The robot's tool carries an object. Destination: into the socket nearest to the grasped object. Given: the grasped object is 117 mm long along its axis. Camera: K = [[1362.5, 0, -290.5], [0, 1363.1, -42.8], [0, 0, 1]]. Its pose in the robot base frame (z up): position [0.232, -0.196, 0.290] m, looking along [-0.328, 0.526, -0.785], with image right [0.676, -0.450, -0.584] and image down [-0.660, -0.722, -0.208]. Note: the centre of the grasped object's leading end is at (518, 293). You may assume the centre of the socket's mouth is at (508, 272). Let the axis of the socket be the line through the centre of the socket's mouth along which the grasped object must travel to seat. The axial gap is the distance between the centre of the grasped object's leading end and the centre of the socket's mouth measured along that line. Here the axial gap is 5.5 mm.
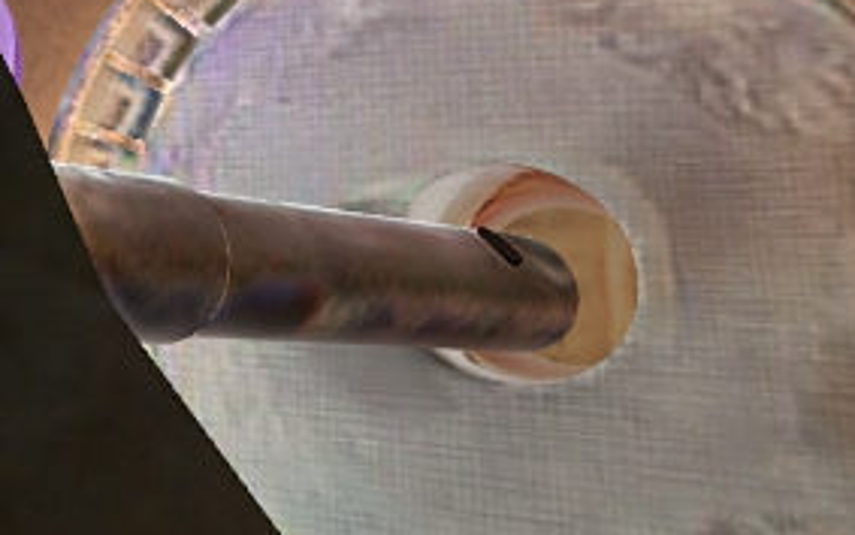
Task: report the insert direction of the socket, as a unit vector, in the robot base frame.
[0.00, 0.00, -1.00]

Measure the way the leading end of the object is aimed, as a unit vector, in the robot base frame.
[0.25, -0.21, -0.94]

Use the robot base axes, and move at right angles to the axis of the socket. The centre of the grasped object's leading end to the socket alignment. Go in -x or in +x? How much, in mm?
0 mm

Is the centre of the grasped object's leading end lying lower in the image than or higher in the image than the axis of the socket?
Lower

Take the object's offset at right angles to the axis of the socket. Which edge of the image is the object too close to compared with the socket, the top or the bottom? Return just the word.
bottom

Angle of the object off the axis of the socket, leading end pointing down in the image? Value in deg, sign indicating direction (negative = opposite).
2
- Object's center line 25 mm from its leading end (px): (408, 282)
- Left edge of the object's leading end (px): (460, 294)
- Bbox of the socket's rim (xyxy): [389, 162, 638, 385]
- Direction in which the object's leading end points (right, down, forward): [0.82, 0.18, 0.55]
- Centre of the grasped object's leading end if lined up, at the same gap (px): (502, 270)
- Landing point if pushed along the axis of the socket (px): (523, 293)
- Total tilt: 19°
